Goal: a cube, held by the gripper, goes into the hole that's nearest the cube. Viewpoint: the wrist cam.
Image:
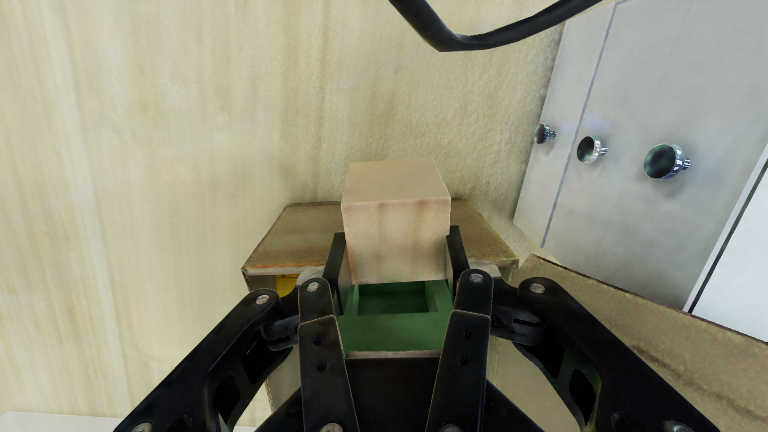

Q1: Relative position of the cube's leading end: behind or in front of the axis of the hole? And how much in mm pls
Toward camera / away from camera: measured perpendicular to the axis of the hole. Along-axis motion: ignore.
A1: in front, 11.7 mm
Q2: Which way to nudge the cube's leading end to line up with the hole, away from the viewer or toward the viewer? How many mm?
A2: away, 11.7 mm
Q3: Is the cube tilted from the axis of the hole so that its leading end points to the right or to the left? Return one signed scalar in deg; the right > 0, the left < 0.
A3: 1
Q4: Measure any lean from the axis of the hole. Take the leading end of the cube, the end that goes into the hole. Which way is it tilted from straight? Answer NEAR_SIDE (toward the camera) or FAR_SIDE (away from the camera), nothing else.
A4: FAR_SIDE
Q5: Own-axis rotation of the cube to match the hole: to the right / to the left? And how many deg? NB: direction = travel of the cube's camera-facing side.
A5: 0°
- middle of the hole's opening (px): (392, 287)
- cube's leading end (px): (396, 252)
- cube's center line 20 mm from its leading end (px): (395, 222)
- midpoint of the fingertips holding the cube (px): (397, 241)
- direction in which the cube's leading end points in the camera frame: [0.06, 0.87, 0.49]
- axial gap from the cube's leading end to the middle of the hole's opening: 30.7 mm
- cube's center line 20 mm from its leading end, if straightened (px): (396, 219)
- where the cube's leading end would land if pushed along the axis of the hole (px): (398, 298)
